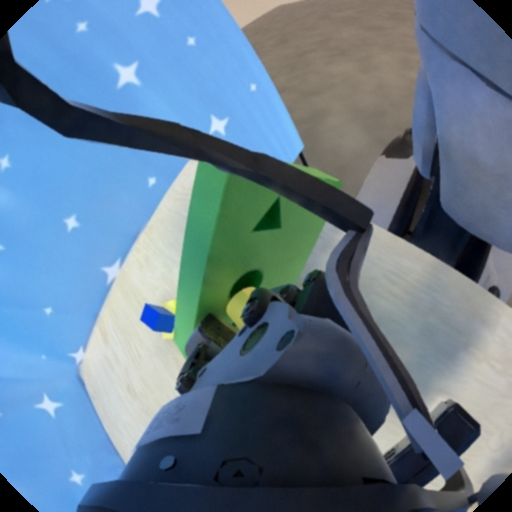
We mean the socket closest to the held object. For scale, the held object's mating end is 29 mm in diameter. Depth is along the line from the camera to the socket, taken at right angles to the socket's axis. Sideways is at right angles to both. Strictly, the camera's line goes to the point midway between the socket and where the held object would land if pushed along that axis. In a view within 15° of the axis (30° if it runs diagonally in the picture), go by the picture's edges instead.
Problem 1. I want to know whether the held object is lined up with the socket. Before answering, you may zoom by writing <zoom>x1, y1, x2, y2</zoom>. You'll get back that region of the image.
<zoom>200, 240, 300, 340</zoom>
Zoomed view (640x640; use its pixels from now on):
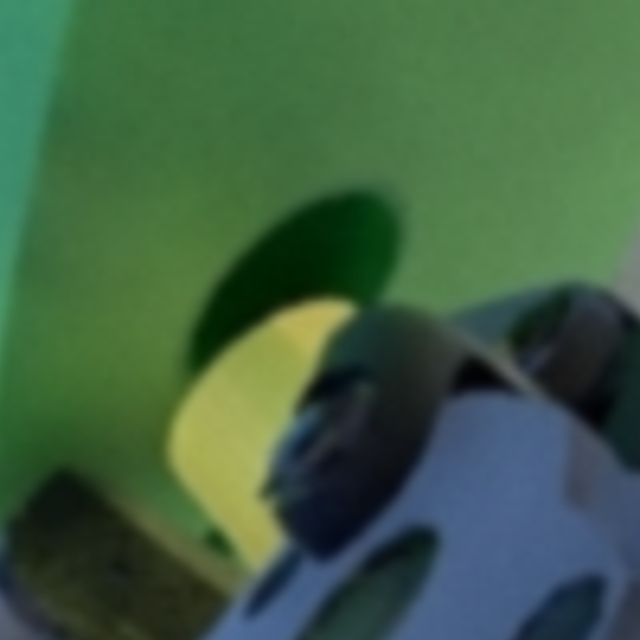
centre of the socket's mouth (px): (298, 300)
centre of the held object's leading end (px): (270, 396)
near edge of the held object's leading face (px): (225, 351)
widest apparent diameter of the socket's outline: 268 px
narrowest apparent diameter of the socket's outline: 132 px
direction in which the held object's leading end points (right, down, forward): [-0.62, -0.55, 0.56]
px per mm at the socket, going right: 9.1

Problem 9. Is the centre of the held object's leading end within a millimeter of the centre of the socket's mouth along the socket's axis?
yes
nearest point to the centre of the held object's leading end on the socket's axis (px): (302, 304)
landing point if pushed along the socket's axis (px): (267, 391)

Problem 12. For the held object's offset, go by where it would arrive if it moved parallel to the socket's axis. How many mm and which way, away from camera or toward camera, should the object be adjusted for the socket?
11 mm toward the camera.
